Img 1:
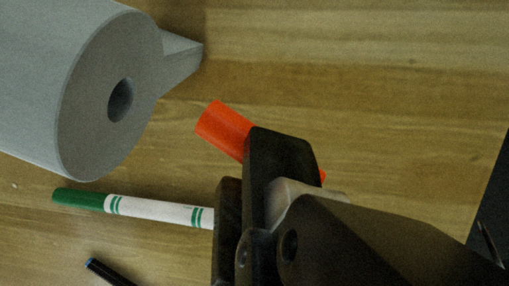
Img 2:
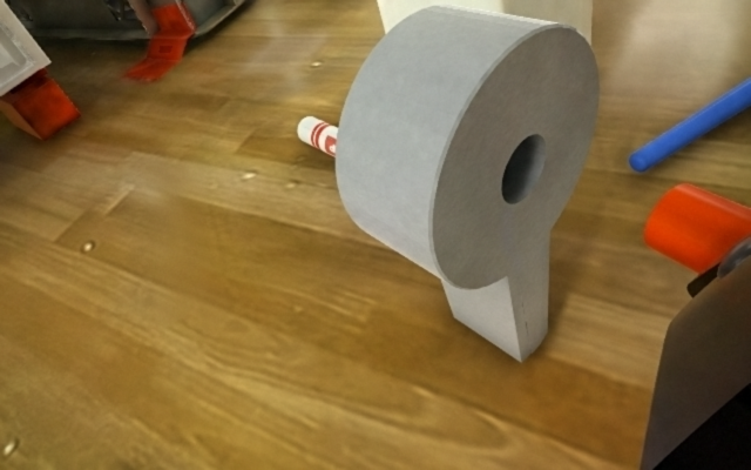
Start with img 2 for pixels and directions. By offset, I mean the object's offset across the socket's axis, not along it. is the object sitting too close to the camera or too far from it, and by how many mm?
too far from the camera, 5 mm

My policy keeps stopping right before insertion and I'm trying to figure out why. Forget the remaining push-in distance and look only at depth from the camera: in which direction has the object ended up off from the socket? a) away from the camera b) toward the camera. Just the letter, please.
a

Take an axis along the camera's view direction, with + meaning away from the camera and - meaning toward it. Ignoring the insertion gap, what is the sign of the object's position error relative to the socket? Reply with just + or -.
+

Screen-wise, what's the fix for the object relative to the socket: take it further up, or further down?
Take it further down on the screen.

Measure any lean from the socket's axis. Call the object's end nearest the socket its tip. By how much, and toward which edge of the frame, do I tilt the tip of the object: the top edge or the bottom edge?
4° toward the bottom edge

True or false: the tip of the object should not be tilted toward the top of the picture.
True

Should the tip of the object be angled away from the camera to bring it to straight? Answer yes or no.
no

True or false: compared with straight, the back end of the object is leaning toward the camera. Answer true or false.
true

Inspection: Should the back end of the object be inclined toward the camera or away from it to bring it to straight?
The back end should be inclined 12° away from the camera.
